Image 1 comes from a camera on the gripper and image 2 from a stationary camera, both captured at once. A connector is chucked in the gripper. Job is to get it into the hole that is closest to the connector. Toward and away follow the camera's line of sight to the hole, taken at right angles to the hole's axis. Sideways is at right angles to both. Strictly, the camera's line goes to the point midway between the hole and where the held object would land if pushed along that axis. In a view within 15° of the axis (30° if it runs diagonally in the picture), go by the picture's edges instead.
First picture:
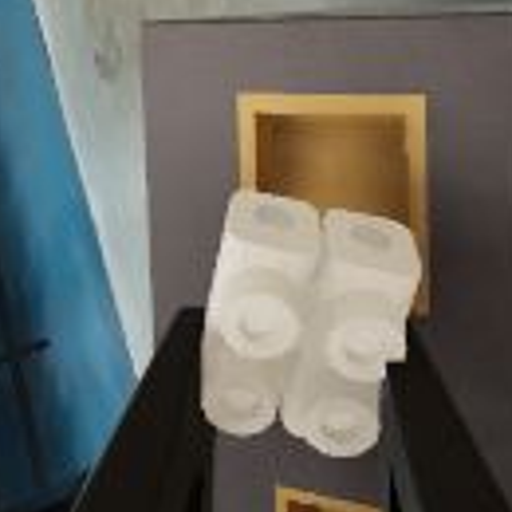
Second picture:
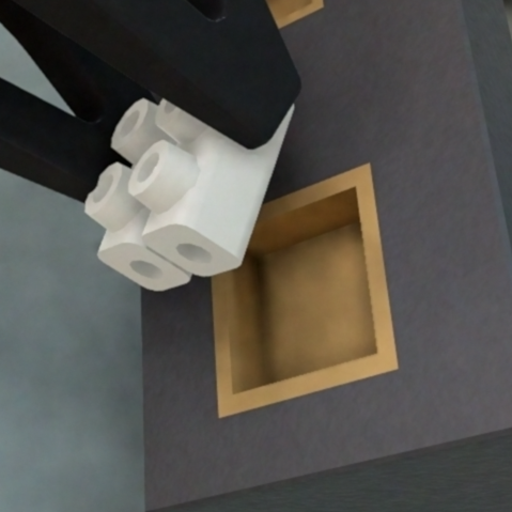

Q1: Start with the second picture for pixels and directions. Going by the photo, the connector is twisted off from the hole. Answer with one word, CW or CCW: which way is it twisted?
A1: CW

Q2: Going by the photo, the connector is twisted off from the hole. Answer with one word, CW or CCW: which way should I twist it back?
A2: CCW

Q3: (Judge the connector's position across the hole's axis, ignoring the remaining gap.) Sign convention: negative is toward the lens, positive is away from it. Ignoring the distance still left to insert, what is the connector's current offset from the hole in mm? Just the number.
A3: 4

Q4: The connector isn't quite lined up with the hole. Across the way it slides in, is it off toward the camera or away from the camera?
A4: away

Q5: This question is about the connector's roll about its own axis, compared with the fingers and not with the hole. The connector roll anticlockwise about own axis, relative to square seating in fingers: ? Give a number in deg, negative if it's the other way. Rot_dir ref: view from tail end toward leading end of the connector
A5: -15

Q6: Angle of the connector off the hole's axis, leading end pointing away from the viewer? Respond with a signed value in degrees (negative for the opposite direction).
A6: -21

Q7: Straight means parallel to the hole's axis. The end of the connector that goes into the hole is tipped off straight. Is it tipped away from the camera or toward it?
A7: toward
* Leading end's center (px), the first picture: x=298, y=287
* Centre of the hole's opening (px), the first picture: x=329, y=199
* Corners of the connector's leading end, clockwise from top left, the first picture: x=234, y=187, x=407, y=223, x=357, y=379, x=200, y=345
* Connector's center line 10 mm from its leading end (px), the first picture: x=300, y=346
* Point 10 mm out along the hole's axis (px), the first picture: x=313, y=220
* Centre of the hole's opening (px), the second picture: x=294, y=290
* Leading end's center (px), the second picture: x=225, y=201
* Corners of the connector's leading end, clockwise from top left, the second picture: x=207, y=149, x=300, y=106, x=247, y=264, x=154, y=292
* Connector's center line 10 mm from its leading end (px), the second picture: x=166, y=162
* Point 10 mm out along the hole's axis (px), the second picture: x=252, y=263
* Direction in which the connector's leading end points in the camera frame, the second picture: [0.81, 0.51, 0.29]
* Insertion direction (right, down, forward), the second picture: [0.68, 0.40, 0.61]
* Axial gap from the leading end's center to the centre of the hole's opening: 16 mm
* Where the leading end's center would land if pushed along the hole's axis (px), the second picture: x=293, y=247
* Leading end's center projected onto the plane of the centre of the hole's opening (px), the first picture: x=327, y=243

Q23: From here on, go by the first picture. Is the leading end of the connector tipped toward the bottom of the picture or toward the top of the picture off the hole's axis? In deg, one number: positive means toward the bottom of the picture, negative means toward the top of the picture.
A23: -14

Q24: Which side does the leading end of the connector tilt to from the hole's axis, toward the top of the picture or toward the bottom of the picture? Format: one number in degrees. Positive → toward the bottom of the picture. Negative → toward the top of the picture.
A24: -14

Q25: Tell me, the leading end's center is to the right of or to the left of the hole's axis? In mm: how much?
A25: 0 mm
